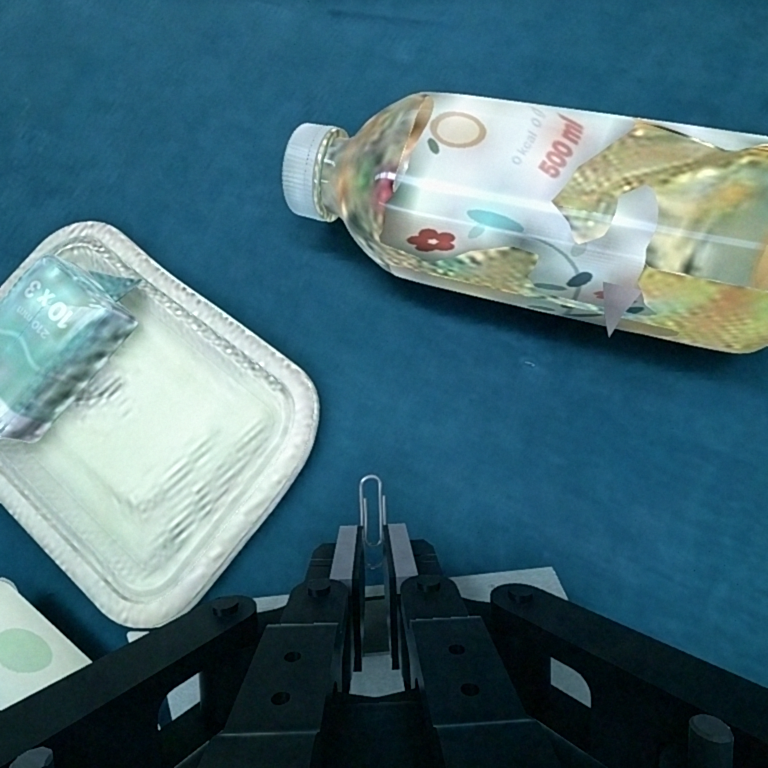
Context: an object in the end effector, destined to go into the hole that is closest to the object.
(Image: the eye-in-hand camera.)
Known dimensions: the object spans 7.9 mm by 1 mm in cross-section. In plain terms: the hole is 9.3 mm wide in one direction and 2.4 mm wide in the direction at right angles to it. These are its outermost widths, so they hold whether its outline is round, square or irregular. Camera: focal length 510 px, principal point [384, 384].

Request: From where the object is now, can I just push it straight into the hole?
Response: No. Tilt the object's tail end 8° left, pivoting on its leading end. Twist it 25° clockwise, as seen from its tail end. Shift the object 0.2 cm left and 0.5 cm to the far side. Then push it straight in.
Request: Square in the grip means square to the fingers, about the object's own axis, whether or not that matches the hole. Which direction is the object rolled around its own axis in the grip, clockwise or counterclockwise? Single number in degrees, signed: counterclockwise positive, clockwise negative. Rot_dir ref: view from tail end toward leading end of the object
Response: 17
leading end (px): [375, 568]
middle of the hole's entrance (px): [372, 598]
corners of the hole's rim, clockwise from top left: [358, 597], [387, 594], [386, 598], [357, 602]
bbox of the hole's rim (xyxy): [357, 594, 387, 602]
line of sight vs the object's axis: 65°
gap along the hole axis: 1.2 cm
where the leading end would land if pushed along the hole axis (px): [381, 604]
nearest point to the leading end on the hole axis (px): [366, 562]
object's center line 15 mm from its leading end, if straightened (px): [366, 520]
